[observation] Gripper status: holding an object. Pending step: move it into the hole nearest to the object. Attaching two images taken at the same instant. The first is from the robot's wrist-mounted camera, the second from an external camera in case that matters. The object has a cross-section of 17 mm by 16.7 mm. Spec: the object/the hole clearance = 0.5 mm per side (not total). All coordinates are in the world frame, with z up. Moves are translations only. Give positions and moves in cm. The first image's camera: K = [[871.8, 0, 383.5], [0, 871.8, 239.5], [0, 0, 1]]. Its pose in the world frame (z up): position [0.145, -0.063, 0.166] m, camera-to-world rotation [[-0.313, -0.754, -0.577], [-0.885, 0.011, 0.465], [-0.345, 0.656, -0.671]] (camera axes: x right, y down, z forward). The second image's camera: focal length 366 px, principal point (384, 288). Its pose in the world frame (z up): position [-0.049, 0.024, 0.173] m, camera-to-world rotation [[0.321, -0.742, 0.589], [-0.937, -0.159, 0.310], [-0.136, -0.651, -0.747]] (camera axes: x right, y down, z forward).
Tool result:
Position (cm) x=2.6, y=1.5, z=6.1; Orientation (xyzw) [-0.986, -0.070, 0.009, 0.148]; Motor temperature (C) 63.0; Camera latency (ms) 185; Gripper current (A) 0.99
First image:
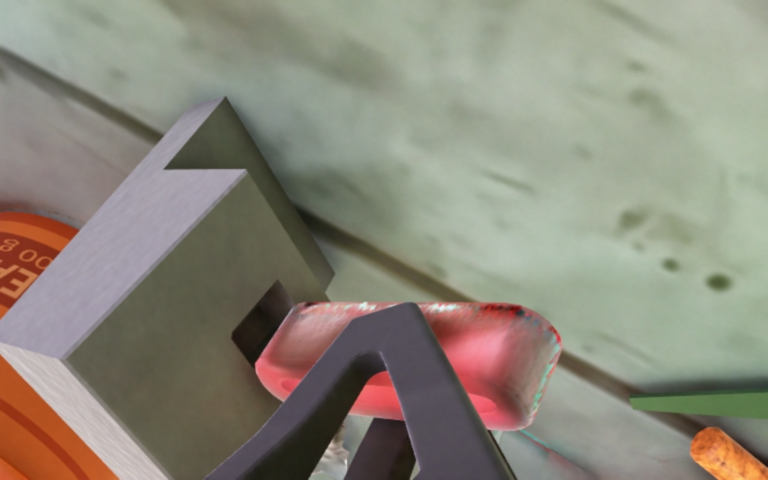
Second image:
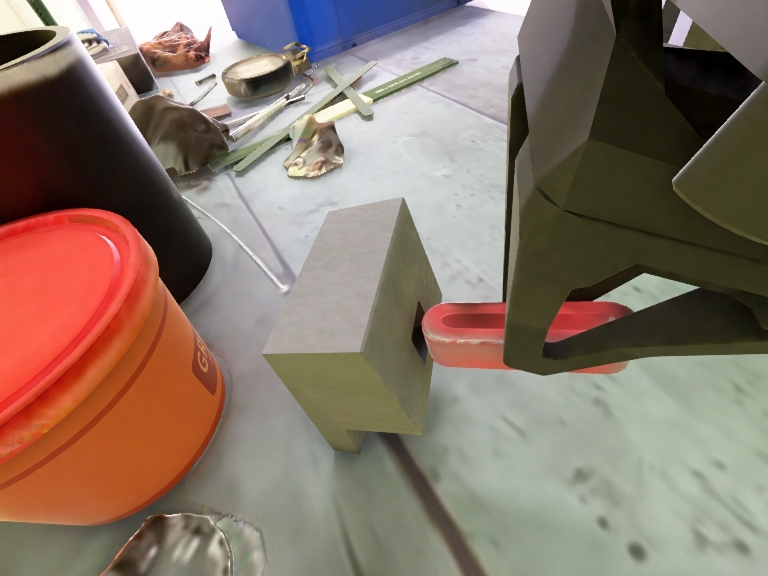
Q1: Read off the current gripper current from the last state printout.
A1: 0.99 A

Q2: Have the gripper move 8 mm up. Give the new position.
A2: x=2.6, y=1.5, z=6.9
